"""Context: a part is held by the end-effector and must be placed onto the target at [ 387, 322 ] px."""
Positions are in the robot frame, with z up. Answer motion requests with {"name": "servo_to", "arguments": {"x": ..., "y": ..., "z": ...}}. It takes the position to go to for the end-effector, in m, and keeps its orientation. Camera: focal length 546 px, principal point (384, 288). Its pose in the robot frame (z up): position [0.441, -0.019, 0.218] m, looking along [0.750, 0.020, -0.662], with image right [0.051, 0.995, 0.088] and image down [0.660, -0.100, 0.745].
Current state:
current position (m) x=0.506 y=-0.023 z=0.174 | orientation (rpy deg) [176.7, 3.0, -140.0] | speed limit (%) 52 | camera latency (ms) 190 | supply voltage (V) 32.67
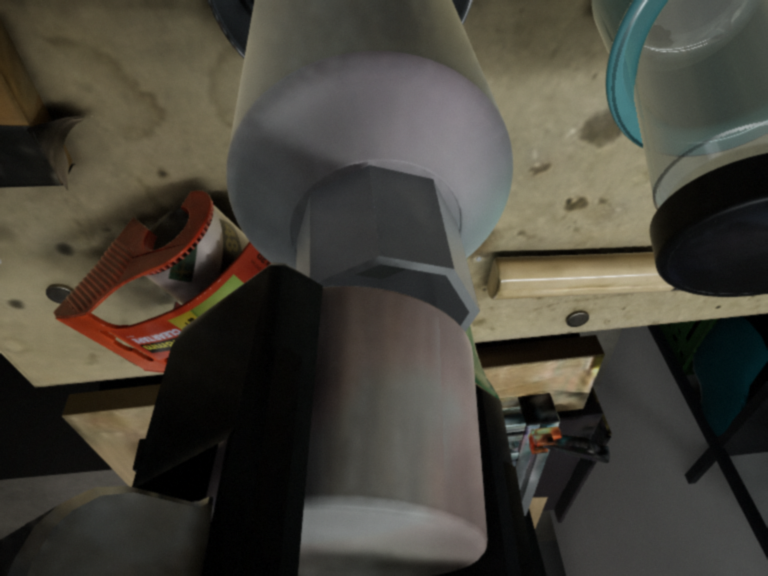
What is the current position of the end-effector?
x=0.506 y=-0.023 z=0.174
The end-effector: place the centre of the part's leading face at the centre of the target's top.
{"name": "servo_to", "arguments": {"x": 0.505, "y": -0.018, "z": 0.170}}
